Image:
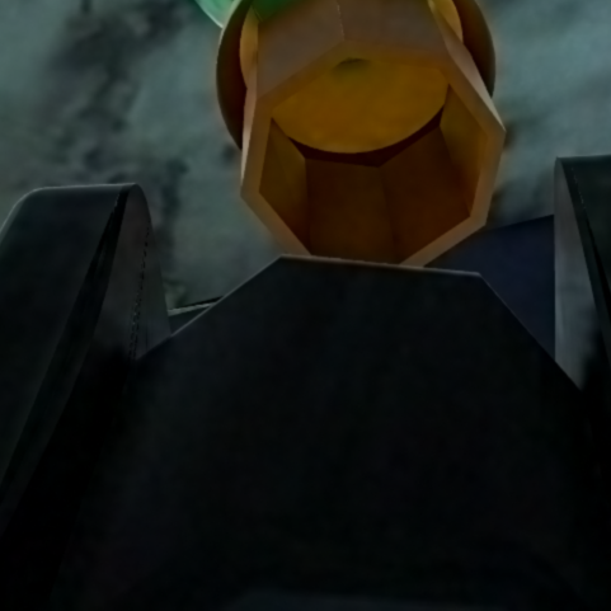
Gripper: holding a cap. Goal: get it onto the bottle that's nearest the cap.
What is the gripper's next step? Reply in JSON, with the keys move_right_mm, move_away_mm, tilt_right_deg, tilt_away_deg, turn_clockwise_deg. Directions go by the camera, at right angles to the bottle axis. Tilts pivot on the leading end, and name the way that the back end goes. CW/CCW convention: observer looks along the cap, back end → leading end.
{"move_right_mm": 4.0, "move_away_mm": -1.3, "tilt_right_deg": 5, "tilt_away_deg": 1, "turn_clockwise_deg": 0}

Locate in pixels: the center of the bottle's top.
(374, 164)

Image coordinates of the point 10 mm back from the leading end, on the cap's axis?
(351, 592)

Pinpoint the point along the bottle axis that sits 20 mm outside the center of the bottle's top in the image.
(401, 302)

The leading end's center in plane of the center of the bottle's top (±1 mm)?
No

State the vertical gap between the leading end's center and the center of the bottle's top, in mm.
31.4 mm

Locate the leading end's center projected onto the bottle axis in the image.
(423, 417)

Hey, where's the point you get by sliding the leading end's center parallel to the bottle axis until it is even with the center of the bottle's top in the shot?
(327, 187)
